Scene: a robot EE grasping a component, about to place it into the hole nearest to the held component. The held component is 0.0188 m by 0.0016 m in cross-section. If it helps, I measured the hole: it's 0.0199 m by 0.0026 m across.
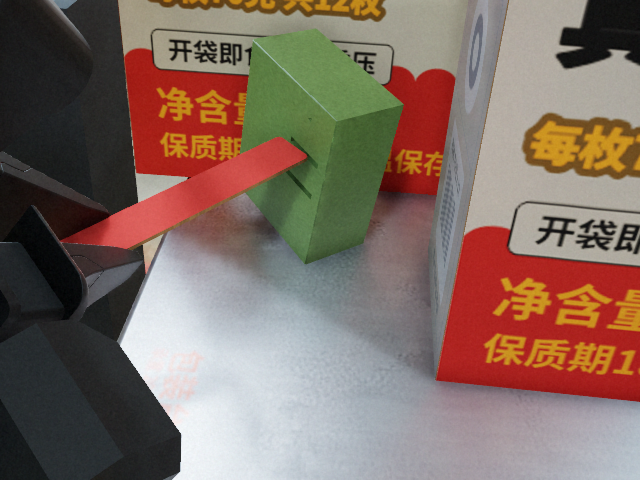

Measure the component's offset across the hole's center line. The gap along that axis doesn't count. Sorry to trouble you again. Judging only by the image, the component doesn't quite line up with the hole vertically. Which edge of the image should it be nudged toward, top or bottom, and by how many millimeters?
Bottom, 3.0 mm
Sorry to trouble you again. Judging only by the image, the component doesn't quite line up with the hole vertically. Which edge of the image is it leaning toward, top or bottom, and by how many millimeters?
Top, 3.0 mm
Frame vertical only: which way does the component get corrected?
Toward the bottom
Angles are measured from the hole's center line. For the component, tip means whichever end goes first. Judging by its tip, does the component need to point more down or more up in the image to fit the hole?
down
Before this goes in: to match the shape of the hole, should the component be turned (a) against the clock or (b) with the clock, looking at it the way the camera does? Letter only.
b
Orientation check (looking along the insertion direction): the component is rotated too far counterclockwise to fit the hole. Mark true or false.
True
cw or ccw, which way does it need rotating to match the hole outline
cw
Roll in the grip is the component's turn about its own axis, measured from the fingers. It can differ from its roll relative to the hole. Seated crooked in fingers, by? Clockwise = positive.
-19°
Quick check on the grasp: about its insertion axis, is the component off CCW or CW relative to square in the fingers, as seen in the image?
CCW
